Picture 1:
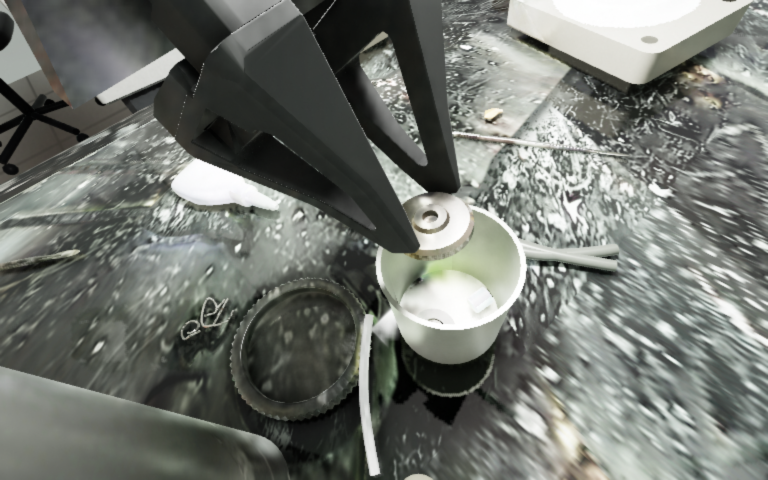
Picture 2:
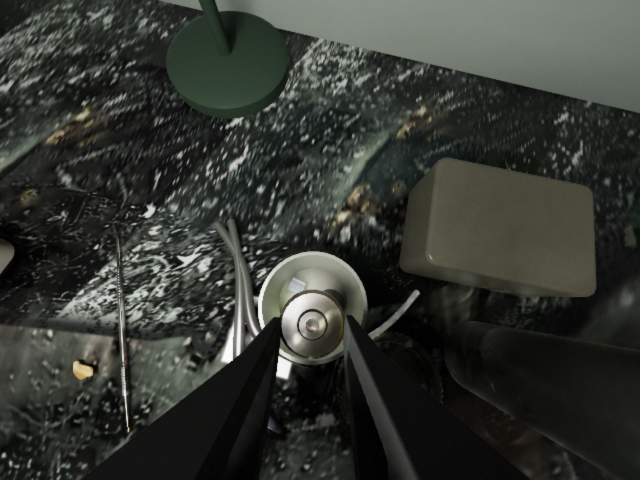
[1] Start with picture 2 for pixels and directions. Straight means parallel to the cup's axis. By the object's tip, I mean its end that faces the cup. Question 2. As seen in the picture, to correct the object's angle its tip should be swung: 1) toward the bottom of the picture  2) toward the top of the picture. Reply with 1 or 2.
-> 1

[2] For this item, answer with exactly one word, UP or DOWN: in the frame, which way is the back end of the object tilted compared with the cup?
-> DOWN

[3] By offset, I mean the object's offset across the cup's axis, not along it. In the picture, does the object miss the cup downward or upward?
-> It misses downward in the picture.

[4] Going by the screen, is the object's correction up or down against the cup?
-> The correction is up on the screen.
